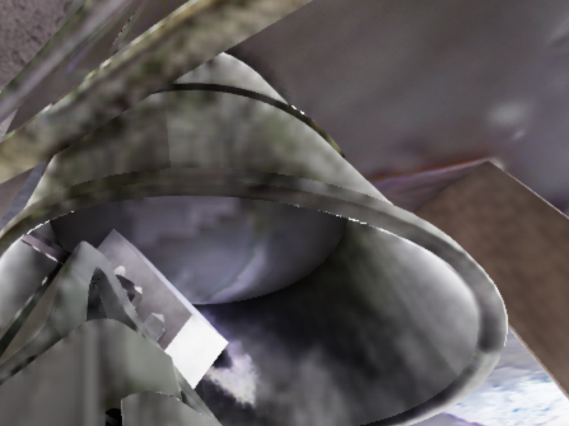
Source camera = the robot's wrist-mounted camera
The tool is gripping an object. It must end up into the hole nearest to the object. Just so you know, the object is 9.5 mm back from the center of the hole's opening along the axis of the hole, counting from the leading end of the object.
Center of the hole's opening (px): [132, 298]
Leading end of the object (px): [126, 294]
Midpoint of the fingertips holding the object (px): [83, 256]
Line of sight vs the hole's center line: 54.8°
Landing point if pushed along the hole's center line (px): [140, 305]
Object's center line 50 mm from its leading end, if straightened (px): [45, 230]
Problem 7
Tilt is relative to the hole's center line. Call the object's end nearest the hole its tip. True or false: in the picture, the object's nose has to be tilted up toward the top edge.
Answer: False
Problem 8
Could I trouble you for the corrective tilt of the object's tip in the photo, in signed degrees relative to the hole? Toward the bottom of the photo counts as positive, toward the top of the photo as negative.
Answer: +5.7°
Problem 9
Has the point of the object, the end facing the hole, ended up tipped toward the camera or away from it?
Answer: Away from it
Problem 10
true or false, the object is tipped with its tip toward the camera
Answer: false
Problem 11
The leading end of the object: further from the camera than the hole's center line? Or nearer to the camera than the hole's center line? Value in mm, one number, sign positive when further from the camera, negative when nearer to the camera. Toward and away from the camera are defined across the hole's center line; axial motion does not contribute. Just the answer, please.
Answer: -8.0
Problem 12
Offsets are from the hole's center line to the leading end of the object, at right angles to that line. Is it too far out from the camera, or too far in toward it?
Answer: Too far in toward the camera, 8.0 mm.
